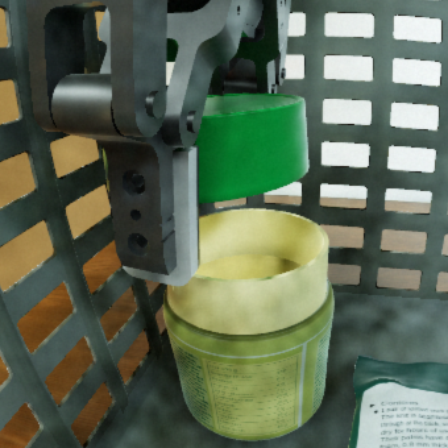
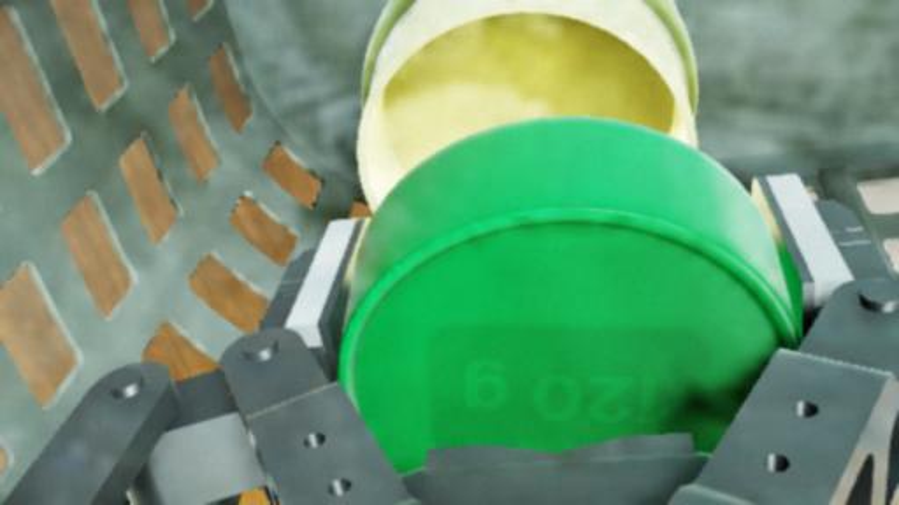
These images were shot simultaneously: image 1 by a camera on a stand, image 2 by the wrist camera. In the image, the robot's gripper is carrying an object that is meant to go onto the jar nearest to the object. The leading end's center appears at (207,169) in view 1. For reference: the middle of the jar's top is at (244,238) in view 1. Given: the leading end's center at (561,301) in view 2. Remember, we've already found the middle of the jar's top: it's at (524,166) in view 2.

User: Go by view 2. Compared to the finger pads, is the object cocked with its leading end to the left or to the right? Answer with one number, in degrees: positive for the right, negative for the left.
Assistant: 0

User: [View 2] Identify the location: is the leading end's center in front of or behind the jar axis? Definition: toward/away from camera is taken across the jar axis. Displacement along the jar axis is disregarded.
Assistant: behind

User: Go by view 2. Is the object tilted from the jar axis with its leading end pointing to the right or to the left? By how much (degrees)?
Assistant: 0 deg

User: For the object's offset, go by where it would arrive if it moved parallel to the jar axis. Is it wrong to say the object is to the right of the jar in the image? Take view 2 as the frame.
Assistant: No

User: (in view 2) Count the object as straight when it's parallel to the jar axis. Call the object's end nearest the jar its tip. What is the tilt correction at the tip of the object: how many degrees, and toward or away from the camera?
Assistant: 2° away from the camera

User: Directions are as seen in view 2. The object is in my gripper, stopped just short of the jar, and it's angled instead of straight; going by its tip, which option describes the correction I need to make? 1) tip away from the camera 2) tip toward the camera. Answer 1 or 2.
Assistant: 1
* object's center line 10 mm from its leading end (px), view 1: (204,141)
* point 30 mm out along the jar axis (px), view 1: (241,159)
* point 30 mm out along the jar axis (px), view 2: (521,261)
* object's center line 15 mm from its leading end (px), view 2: (564,364)
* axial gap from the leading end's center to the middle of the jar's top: 27 mm
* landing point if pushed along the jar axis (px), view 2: (559,212)
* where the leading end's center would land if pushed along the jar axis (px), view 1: (213,242)

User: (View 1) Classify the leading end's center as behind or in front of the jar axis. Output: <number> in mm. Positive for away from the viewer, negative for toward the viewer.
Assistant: -1

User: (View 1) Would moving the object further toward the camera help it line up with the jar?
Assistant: No
